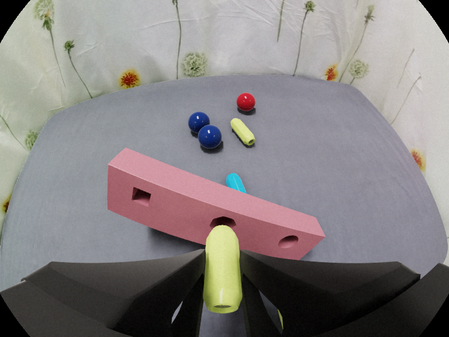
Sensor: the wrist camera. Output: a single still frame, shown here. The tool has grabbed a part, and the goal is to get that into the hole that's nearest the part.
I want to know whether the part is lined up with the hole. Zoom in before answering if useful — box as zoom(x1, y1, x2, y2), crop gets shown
zoom(130, 127, 340, 337)
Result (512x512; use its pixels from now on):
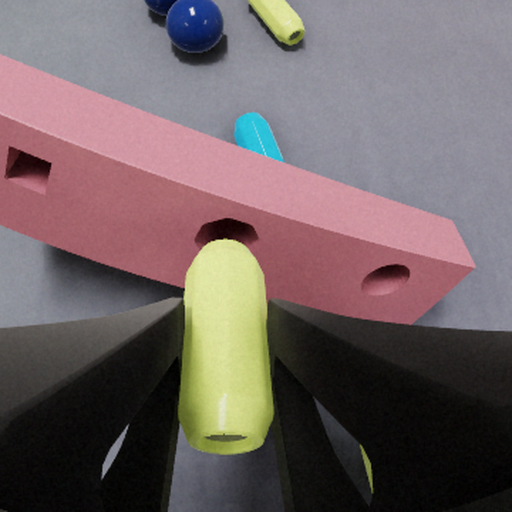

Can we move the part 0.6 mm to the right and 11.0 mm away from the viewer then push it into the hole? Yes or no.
No. Tilt the part's tail end 6 degrees away from the viewer, pivoting on its leading end. Then make that move, and push it straight in.

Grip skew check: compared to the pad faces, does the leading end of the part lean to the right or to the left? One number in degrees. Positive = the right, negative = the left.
0

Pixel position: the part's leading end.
[225, 257]

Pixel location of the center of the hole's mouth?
[227, 240]

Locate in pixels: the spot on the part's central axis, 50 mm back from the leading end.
[225, 437]

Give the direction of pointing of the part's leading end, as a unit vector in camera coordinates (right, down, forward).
[-0.01, -0.40, 0.91]

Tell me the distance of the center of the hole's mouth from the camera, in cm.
13.4 cm

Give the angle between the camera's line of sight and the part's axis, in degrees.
45 degrees

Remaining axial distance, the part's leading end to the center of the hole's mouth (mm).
15.8 mm

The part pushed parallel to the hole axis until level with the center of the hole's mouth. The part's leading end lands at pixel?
[224, 215]

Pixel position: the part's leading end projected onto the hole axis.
[227, 282]

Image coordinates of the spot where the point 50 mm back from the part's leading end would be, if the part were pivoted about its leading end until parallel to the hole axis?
[225, 445]
